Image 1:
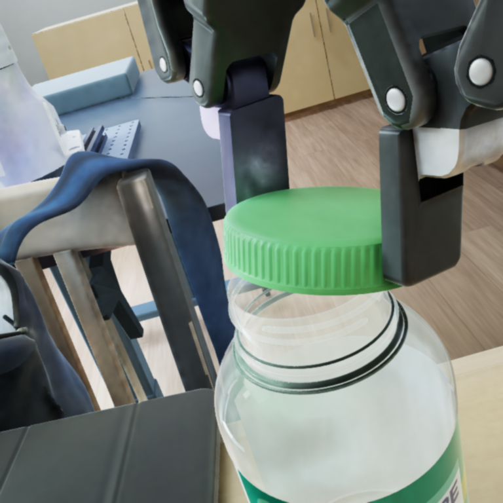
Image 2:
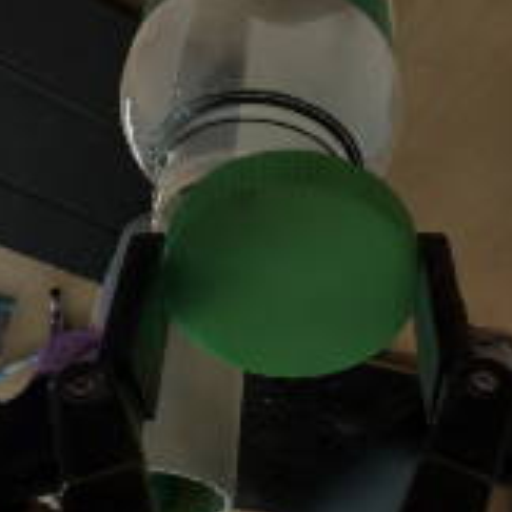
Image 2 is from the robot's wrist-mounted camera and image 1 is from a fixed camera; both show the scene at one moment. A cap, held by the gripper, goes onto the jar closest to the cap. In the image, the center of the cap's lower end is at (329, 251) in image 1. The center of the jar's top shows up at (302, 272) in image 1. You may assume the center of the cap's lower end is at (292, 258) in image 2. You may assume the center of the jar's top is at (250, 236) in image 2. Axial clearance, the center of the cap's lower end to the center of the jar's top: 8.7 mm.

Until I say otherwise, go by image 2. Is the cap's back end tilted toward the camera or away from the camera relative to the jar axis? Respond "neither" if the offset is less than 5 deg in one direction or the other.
Toward
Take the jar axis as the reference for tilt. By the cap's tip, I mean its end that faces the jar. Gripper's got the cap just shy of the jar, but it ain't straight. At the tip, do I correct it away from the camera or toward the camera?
Toward
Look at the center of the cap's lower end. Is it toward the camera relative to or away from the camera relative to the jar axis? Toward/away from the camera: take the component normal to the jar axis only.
Toward
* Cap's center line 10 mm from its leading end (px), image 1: (329, 217)
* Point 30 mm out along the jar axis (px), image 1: (279, 182)
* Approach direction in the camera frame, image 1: [0.25, 0.86, 0.45]
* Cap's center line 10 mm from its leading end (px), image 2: (291, 285)
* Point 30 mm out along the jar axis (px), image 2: (240, 342)
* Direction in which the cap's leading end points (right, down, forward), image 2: [-0.03, -0.58, 0.81]
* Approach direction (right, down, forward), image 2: [0.00, -0.76, 0.65]
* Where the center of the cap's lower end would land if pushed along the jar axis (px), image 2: (294, 230)
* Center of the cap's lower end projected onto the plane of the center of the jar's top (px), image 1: (334, 277)
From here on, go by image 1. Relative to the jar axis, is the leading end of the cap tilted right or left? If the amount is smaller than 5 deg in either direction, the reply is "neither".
Left
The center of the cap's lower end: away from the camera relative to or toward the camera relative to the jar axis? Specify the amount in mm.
Toward, 6.8 mm
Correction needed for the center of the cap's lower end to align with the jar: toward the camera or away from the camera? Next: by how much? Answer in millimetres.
Away, 6.8 mm
